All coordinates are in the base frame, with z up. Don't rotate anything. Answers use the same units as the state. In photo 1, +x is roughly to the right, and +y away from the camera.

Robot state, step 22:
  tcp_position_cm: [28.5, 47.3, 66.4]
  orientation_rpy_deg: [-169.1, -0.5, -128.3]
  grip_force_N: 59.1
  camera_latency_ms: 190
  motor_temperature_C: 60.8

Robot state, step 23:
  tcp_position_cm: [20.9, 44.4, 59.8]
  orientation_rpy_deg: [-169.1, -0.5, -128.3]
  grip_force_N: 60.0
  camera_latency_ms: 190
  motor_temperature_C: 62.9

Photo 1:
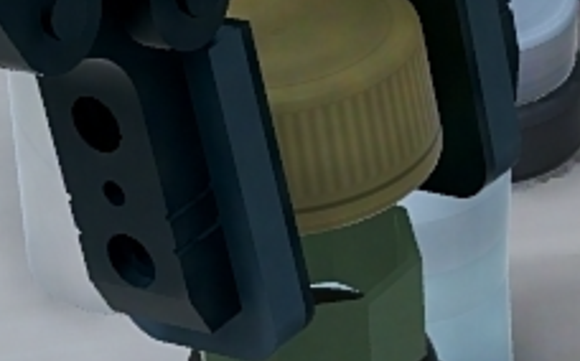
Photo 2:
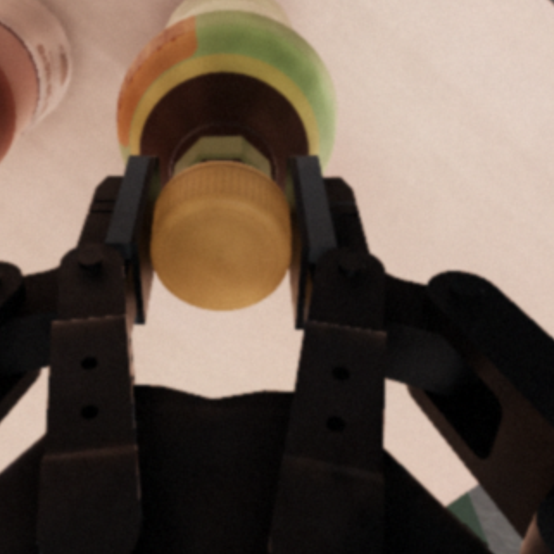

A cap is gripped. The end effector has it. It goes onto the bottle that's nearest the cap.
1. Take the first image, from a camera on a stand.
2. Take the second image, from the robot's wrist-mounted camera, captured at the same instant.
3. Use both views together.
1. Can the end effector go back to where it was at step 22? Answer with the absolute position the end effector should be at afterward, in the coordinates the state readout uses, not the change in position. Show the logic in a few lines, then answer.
Now at [20.9, 44.4, 59.8]
Move by [7.6, 2.9, 6.6]
x: 20.9 + 7.6 = 28.5
y: 44.4 + 2.9 = 47.3
z: 59.8 + 6.6 = 66.4
So: [28.5, 47.3, 66.4]
